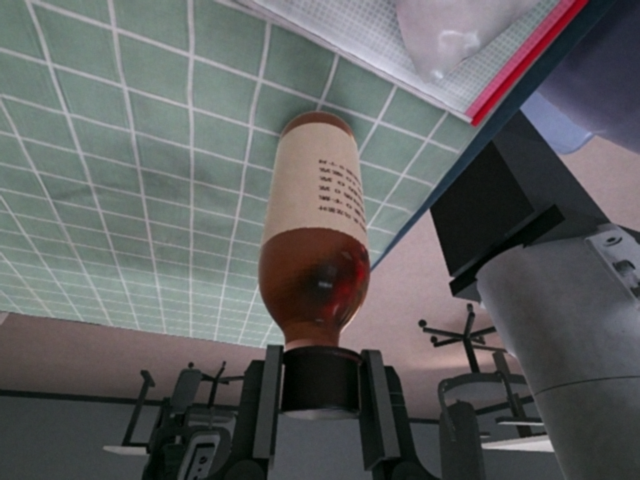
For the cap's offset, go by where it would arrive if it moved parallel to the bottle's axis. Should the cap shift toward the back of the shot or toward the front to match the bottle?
Toward the back

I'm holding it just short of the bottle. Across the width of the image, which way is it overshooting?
To the right.

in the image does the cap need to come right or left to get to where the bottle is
left

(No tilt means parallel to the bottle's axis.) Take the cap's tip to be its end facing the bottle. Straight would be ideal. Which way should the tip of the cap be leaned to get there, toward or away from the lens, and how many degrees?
Away from the lens, 2°
